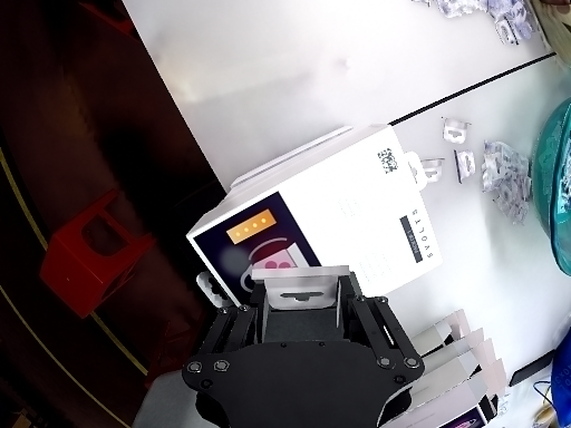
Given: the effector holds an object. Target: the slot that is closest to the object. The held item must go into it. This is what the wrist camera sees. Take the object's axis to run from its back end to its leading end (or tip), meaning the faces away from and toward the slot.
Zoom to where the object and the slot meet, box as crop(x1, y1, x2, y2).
crop(260, 220, 400, 360)
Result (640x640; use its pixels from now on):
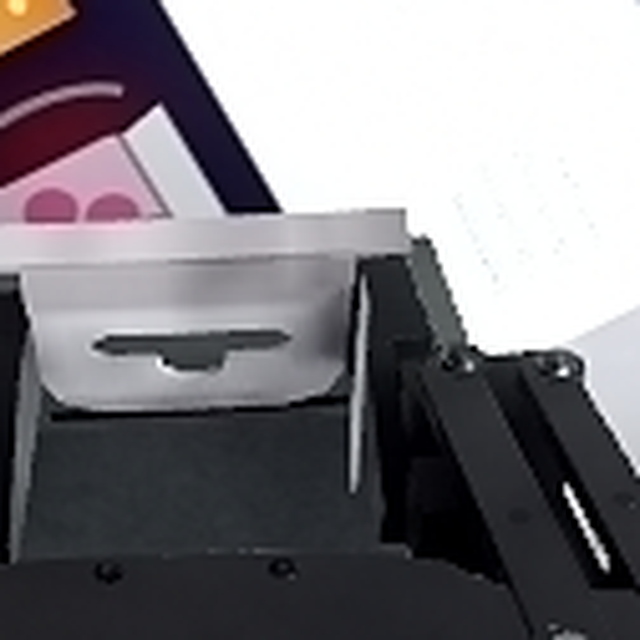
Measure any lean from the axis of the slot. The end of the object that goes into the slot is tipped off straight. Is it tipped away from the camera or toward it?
away
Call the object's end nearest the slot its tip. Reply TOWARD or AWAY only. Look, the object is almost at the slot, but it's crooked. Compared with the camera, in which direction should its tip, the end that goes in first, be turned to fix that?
TOWARD
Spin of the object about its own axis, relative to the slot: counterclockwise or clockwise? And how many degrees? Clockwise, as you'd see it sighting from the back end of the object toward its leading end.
clockwise, 1 degree
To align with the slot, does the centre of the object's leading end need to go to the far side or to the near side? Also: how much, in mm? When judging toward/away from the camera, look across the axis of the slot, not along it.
near side, 0.4 mm
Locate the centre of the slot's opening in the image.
(199, 409)
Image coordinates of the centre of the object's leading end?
(194, 404)
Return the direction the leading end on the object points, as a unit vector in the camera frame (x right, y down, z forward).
[0.07, 0.81, 0.58]
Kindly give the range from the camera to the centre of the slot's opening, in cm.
17.8 cm
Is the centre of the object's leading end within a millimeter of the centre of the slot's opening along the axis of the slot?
yes
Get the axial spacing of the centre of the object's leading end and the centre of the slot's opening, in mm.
0.6 mm
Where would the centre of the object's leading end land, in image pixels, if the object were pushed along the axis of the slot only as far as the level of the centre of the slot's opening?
(194, 408)
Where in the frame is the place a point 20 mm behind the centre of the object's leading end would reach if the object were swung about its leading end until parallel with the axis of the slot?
(186, 280)
